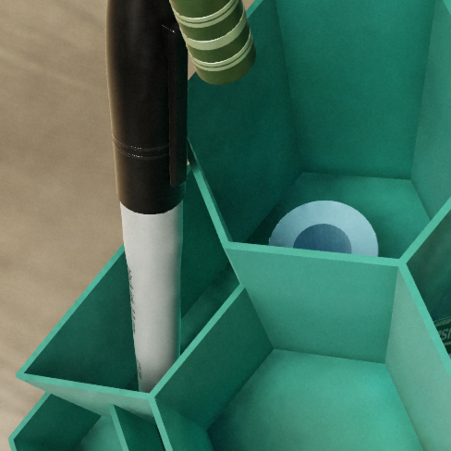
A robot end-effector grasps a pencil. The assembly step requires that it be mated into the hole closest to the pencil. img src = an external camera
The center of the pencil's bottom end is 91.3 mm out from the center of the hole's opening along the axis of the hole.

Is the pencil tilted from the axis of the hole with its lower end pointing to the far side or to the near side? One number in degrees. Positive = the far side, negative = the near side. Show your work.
Lower end at (226, 61)
10 mm back along its center line: (207, 4)
If it were straight, that would be at (213, 16)
The difference has a component of 13.9 px to the far side
At about 7.51 px/mm, that's 13.9 / 7.51 = 1.9 mm
Its tail end leans asin(1.9 / 10) = 11° that way, so its lower end points to the near side
Answer: -11

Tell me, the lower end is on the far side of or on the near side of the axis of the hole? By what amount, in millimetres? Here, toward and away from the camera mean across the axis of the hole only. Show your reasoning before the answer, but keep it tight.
Lower end at (226, 61), hole at (321, 251)
Gap along the axis ≈ 91.3 mm
Pushed straight in, it lands at (285, 272)
Its miss has a component of 13.2 px to the near side
Scale that way ≈ 4.21 px/mm
Offset = 13.2 / 4.21 = 3.1 mm
Answer: 3.1 mm to the near side

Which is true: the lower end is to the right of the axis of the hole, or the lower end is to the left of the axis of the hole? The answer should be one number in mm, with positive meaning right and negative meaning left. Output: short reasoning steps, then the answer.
Lower end at (226, 61), hole at (321, 251)
Gap along the axis ≈ 91.3 mm
Pushed straight in, it lands at (285, 272)
Its miss has a component of 39.9 px left
Scale that way ≈ 4.54 px/mm
Offset = 39.9 / 4.54 = 8.8 mm
Answer: -8.8

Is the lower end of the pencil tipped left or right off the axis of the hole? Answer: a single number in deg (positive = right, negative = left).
2

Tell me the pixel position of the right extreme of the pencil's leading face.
(257, 51)

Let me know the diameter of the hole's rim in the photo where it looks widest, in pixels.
60

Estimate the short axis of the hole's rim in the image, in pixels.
54

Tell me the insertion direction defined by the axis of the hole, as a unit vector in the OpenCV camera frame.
[0.27, 0.22, 0.94]

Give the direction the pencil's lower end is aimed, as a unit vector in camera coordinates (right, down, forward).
[0.33, 0.38, 0.86]

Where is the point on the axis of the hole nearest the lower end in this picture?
(291, 20)
